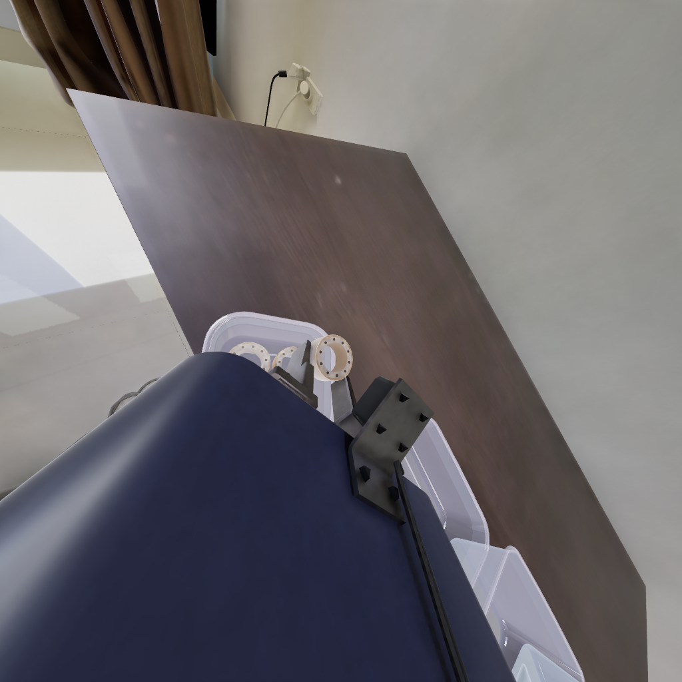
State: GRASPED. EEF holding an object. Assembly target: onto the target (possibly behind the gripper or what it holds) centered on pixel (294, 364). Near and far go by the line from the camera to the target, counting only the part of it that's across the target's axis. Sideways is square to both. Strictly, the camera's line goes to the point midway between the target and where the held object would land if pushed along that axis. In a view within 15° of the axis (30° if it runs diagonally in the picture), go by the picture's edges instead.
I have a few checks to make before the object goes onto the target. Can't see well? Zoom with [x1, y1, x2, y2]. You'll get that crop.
[240, 300, 360, 420]
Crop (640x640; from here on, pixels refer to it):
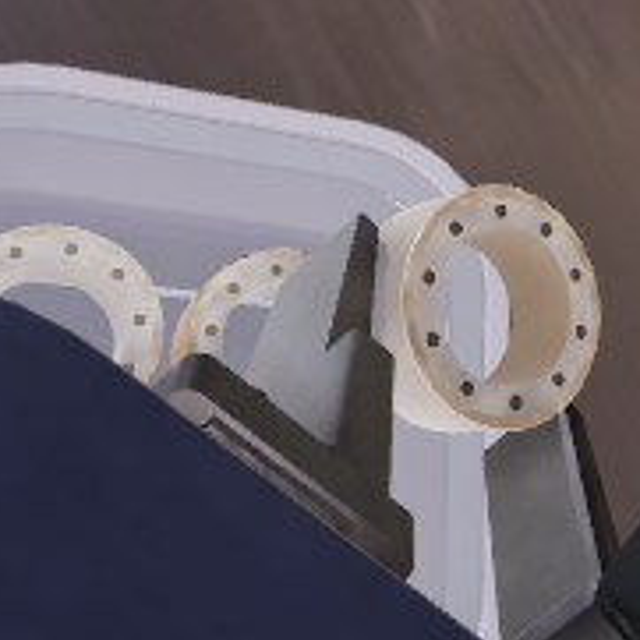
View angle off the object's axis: 33°
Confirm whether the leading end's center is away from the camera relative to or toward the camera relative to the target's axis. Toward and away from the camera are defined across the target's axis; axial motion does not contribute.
Away
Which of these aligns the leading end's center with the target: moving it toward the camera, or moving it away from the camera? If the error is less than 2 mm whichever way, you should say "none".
Toward
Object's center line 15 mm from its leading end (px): x=498, y=307
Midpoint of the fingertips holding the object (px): x=437, y=352
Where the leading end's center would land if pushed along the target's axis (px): x=366, y=358
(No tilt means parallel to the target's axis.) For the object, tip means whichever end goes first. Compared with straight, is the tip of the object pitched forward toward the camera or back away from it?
The tip is pitched forward toward the camera.
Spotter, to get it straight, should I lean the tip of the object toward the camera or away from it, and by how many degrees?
Away from the camera, 5°
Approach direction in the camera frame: [-0.46, 0.28, 0.84]
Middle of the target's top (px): x=288, y=344
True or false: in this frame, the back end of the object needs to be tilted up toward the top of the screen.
True
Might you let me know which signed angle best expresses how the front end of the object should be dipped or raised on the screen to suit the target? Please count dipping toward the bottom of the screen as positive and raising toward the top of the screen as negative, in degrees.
+10°
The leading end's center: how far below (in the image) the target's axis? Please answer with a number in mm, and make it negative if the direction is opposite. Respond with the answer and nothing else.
10.8
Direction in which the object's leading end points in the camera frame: [-0.61, 0.16, 0.78]
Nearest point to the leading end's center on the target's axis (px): x=359, y=296
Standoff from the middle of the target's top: 44.8 mm
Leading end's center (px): x=449, y=315
